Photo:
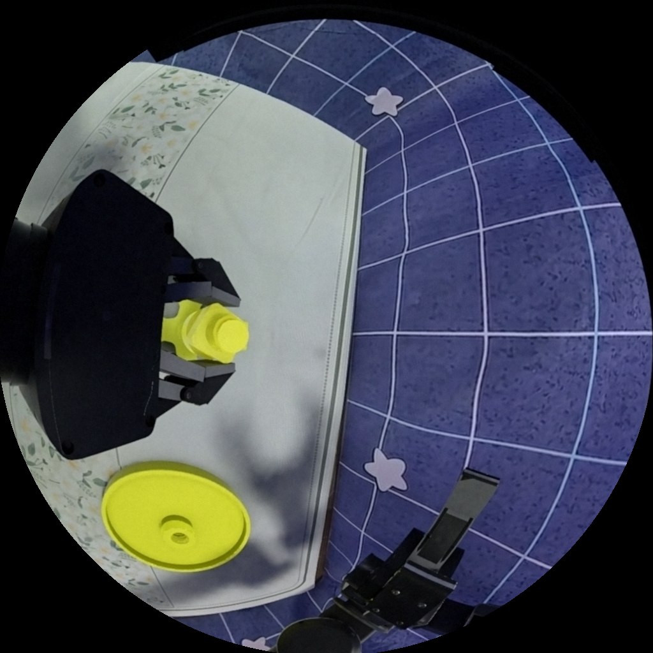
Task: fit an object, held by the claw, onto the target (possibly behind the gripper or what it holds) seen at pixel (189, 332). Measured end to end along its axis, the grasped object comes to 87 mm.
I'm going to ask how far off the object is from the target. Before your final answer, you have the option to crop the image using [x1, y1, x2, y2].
[150, 280, 250, 380]
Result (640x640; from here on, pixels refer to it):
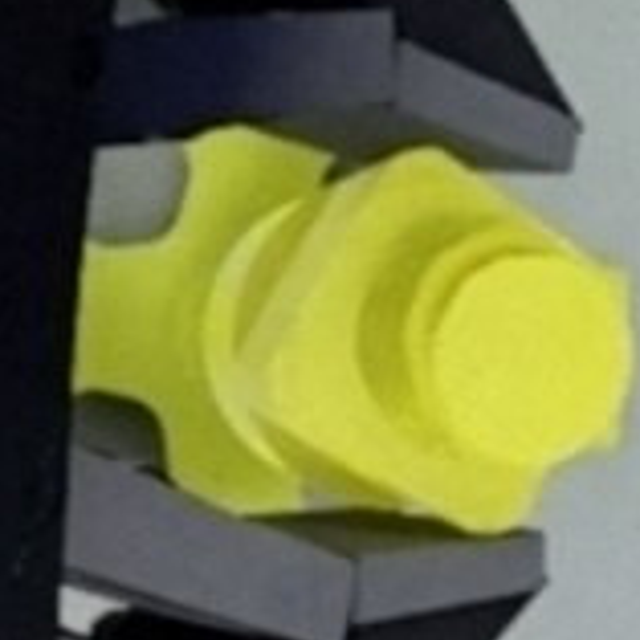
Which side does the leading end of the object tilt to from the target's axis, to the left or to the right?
Left
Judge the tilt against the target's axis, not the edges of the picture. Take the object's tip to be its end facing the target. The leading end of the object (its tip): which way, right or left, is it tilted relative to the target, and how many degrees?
Left, 6°
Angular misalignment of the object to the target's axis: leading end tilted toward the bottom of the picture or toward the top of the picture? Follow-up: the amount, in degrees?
0°
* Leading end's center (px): (339, 339)
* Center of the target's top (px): (255, 333)
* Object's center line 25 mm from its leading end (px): (376, 340)
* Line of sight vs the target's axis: 2°
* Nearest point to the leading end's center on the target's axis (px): (256, 333)
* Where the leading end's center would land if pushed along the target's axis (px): (338, 339)
